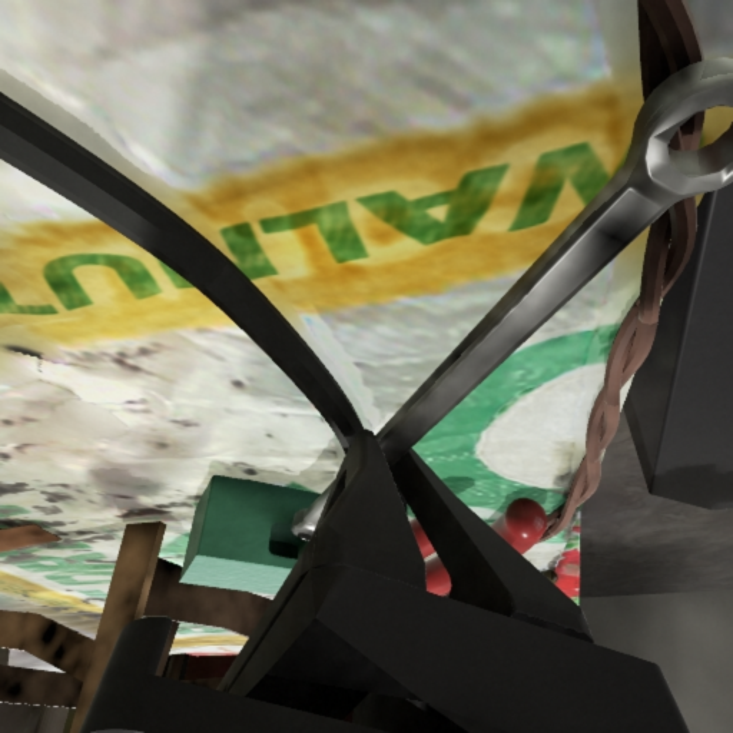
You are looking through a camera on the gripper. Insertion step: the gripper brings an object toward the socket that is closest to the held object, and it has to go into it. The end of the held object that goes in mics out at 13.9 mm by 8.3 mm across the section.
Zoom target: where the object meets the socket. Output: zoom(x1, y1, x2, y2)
zoom(220, 450, 370, 600)
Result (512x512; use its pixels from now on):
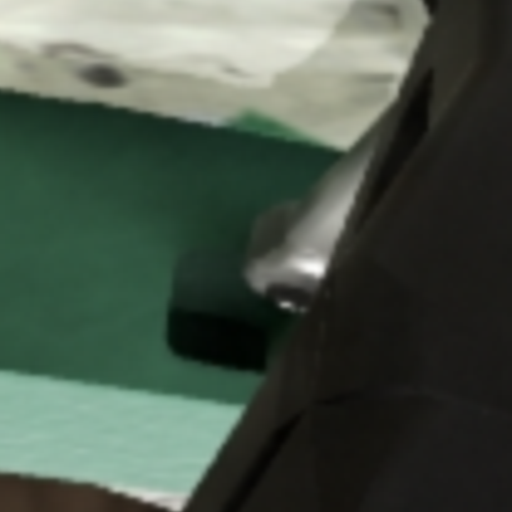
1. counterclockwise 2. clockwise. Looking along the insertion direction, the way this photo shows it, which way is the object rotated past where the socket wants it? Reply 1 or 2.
2
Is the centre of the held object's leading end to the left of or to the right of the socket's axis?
right
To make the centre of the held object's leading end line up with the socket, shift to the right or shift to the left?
left
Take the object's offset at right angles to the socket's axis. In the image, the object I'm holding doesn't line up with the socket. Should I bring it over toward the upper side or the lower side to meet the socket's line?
lower
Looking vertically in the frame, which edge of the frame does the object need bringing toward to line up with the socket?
The bottom edge
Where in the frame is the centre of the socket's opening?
(250, 311)
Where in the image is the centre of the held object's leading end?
(288, 278)
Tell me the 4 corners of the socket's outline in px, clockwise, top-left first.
(177, 240), (333, 267), (324, 383), (161, 358)
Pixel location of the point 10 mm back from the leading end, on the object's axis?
(316, 250)
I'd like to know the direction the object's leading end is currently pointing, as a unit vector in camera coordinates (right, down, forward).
[-0.41, 0.54, 0.73]
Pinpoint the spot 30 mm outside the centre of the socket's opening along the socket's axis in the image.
(338, 229)
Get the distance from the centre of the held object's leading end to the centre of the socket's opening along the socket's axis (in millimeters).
2.6
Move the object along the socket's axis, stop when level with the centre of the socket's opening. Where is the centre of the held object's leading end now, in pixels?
(281, 284)
